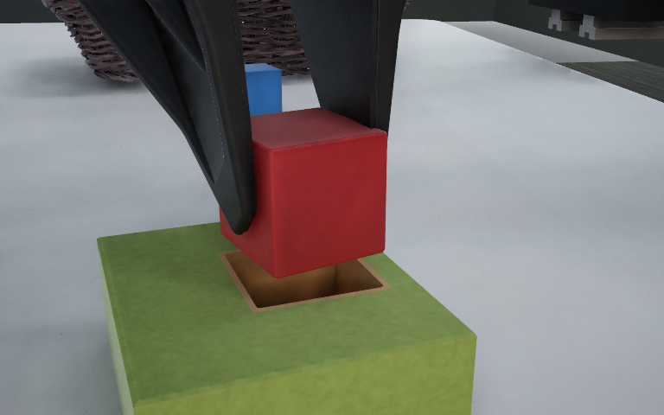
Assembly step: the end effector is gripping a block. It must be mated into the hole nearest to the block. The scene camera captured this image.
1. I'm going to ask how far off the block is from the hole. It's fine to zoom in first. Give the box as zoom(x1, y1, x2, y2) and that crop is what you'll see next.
zoom(170, 70, 480, 380)
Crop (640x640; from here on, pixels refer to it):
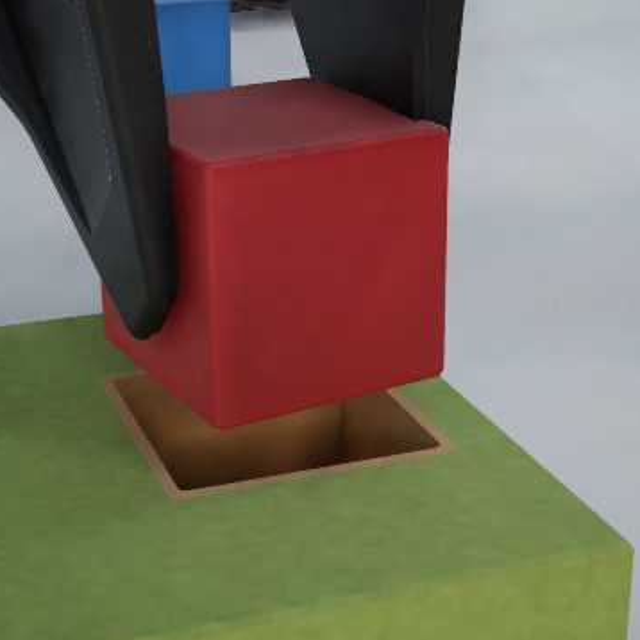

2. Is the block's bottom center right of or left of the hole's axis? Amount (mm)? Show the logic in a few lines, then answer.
Bottom at [269, 358], hole at [268, 411]
Gap along the axis ≈ 6.4 mm
Pushed straight in, it lands at [270, 409]
Its miss has a component of 1.3 px right
Scale that way ≈ 8.67 px/mm
Offset = 1.3 / 8.67 = 0.1 mm
=> 0.1 mm right

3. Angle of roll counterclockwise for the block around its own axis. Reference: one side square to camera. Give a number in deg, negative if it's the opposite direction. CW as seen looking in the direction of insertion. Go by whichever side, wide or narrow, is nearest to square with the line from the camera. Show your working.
Across its bottom, its midline runs from [154, 384] to [375, 334]
Square to the camera, that would run from [143, 361] to [394, 355]
So it's rolled about 28° counterclockwise
=> 28

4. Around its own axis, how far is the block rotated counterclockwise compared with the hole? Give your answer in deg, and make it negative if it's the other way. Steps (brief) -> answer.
Across its bottom, its midline runs from [154, 384] to [375, 334]
Matched to the hole, that would run from [147, 376] to [384, 341]
So it's rolled about 10° counterclockwise
=> 10

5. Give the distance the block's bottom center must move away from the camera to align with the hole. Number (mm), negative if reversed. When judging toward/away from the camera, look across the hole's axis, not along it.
-0.6
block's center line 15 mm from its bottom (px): [267, 233]
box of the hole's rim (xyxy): [110, 346, 443, 492]
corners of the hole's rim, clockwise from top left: [110, 379], [340, 346], [443, 446], [180, 492]
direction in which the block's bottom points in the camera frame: [0.00, 0.94, 0.34]
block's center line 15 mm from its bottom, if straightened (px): [267, 233]
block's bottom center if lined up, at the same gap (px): [268, 360]
